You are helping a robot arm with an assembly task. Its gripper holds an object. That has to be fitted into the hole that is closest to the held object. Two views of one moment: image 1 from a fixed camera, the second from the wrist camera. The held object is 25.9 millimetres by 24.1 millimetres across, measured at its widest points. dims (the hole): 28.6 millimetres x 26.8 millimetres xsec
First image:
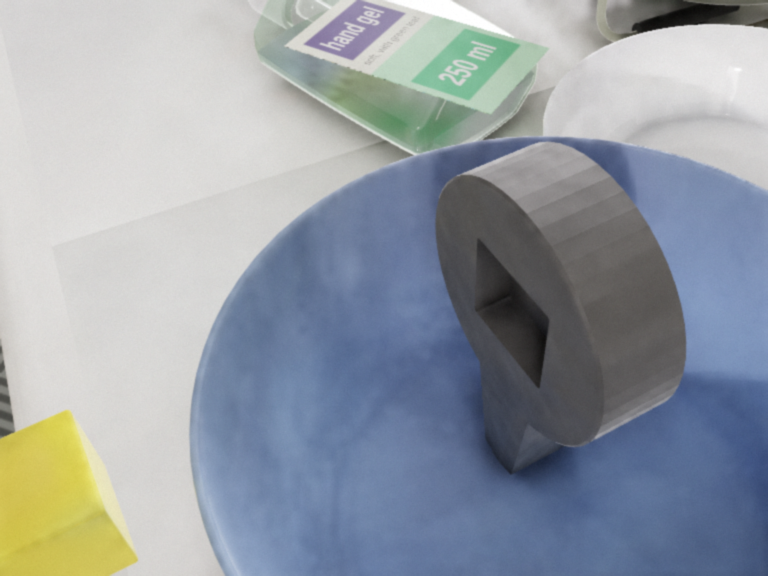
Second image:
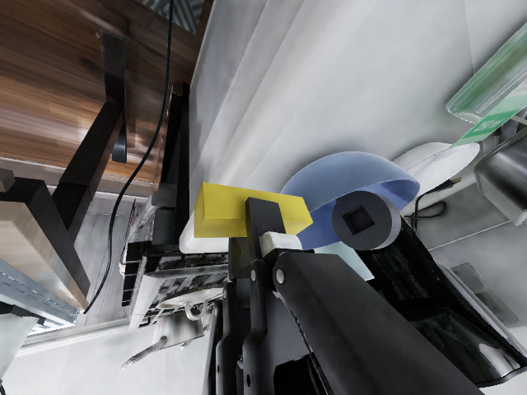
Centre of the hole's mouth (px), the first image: [508, 313]
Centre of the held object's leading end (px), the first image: [104, 485]
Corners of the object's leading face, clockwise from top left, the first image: [68, 406], [104, 463], [140, 562], [105, 511]
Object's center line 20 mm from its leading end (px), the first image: [7, 530]
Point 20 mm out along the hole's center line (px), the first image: [434, 348]
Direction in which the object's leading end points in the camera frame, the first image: [0.88, -0.39, 0.26]
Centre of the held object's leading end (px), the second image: [297, 217]
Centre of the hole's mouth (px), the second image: [357, 219]
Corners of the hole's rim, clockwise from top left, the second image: [341, 216], [360, 203], [375, 223], [353, 235]
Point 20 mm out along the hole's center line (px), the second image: [346, 219]
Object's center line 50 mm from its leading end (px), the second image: [244, 213]
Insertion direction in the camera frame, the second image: [0.85, 0.10, 0.52]
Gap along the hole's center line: 96 mm
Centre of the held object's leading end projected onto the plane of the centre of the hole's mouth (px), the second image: [360, 219]
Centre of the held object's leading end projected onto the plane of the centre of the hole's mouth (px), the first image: [501, 299]
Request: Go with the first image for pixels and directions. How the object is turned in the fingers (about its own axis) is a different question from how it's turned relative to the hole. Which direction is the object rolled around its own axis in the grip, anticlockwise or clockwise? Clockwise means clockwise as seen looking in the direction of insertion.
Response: Clockwise
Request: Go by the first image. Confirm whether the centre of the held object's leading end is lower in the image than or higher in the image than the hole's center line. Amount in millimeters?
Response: Higher, 4 mm
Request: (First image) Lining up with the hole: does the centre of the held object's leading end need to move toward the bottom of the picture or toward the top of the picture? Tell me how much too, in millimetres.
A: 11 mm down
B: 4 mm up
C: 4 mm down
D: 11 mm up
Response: C
